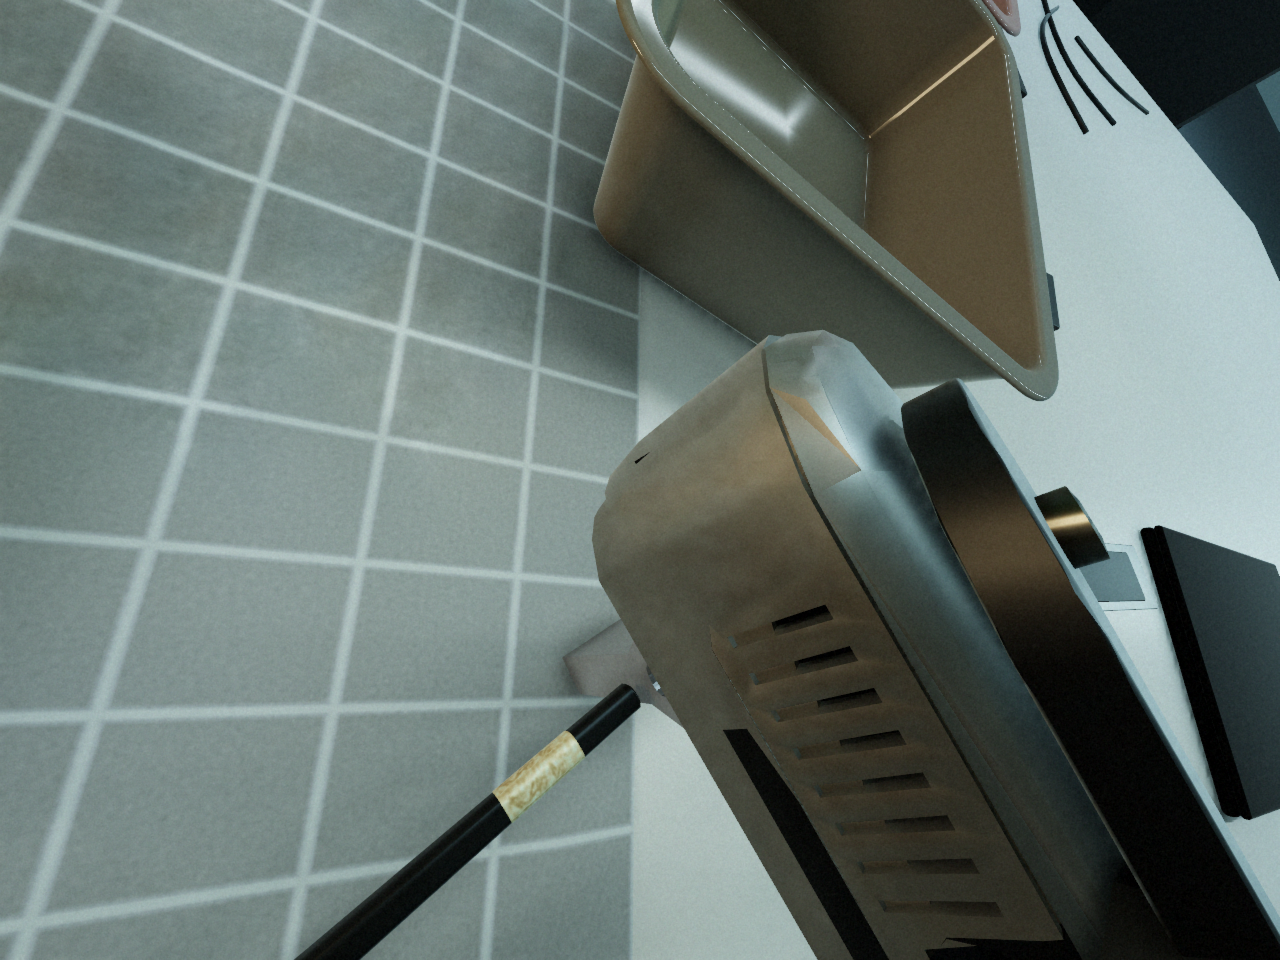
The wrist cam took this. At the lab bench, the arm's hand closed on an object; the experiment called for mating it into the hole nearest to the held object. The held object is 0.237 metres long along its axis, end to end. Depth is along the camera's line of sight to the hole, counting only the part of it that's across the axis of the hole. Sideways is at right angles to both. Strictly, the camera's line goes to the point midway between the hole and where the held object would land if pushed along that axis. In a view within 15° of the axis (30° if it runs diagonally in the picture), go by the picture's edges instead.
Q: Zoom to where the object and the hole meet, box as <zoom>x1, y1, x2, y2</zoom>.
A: <zoom>520, 640, 700, 820</zoom>
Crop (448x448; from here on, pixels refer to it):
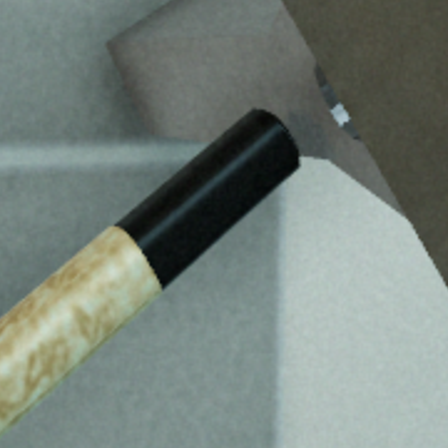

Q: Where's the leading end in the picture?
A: (279, 133)

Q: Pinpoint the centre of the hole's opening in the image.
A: (349, 101)

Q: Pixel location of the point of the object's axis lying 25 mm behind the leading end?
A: (85, 303)

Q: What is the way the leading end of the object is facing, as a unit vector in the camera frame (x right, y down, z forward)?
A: [0.73, -0.44, 0.51]

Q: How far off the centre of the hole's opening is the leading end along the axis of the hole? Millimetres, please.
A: 4.3 mm

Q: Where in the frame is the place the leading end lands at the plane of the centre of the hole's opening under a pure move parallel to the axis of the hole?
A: (309, 110)

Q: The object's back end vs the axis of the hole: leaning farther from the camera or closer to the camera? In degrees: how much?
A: farther, 5°

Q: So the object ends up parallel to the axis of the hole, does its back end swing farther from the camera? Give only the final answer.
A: no

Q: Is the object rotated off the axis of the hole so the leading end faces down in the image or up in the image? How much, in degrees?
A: up, 3°

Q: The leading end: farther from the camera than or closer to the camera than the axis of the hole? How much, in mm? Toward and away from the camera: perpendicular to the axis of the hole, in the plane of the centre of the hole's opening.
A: farther, 9.1 mm

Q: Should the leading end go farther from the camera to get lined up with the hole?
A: no
